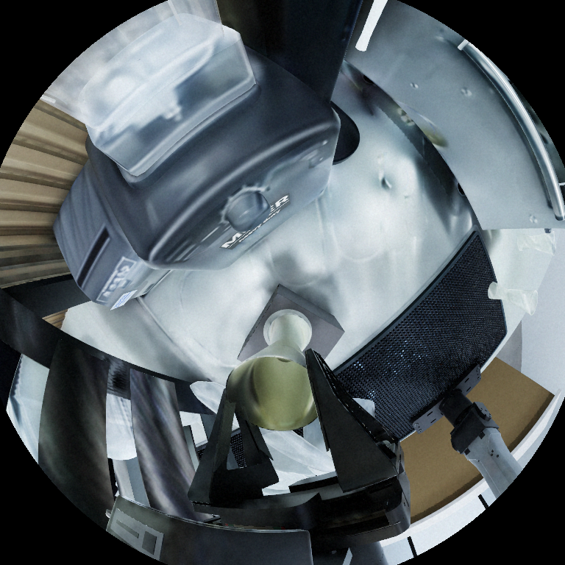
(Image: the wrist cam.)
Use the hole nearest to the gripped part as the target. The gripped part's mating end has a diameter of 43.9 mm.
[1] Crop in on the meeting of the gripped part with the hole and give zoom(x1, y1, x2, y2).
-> zoom(210, 290, 370, 450)
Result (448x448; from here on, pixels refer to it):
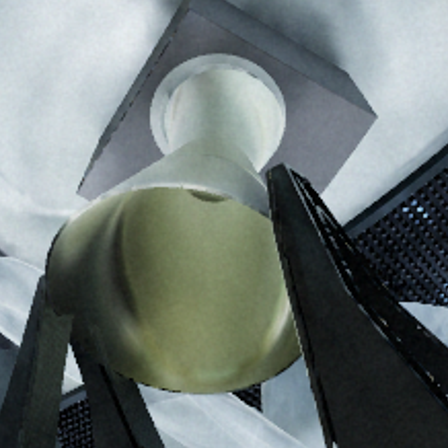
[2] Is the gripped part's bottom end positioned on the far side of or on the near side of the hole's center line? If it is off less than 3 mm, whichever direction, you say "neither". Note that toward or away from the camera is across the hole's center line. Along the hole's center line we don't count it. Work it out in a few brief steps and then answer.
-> Leading end at (223, 124), hole at (218, 118)
Gap along the axis ≈ 23.2 mm
Pushed straight in, it lands at (222, 102)
Its miss has a component of 16.3 px to the near side
Scale that way ≈ 2.25 px/mm
Offset = 16.3 / 2.25 = 7.2 mm
Answer: Near side
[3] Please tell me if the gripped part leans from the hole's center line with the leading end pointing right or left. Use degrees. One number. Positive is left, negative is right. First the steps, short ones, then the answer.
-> Leading end at (223, 124)
50 mm back along its center line: (207, 193)
If it were straight, that would be at (225, 192)
The difference has a component of 18.8 px left
At about 3.45 px/mm, that's 18.8 / 3.45 = 5.4 mm
Its back end leans asin(5.4 / 50) = 6° that way, so its leading end points right
Answer: -6
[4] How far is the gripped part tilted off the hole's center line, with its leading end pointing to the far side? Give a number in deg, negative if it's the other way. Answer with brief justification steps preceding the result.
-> Leading end at (223, 124)
50 mm back along its center line: (207, 193)
If it were straight, that would be at (225, 192)
The difference has a component of 1.2 px to the far side
At about 2.92 px/mm, that's 1.2 / 2.92 = 0.4 mm
Its back end leans asin(0.4 / 50) = 0° that way
Answer: 0
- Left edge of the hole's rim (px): (159, 120)
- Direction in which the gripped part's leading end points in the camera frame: [0.13, -0.17, 0.98]
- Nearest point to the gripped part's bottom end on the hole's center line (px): (218, 142)
